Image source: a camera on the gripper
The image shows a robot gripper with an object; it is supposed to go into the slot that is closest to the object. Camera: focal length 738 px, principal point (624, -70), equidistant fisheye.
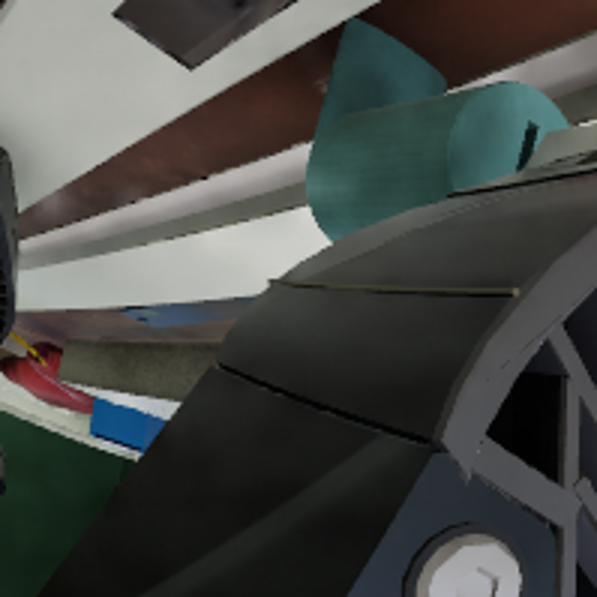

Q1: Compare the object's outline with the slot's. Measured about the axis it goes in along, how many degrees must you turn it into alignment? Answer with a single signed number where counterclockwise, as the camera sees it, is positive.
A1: +21 degrees
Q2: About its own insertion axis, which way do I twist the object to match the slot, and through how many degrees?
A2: Counterclockwise, through 21 degrees.
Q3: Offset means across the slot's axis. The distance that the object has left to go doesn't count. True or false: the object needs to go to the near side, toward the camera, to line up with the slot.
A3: False
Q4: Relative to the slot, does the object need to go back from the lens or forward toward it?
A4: Back from the lens, 5.0 mm.
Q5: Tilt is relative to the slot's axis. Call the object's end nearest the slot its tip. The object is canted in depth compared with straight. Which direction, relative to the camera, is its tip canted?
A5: Away from the camera
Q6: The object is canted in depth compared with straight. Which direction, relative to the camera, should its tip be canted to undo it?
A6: Toward the camera
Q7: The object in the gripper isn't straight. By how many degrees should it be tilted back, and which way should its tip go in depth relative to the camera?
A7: 7°, tip toward the camera
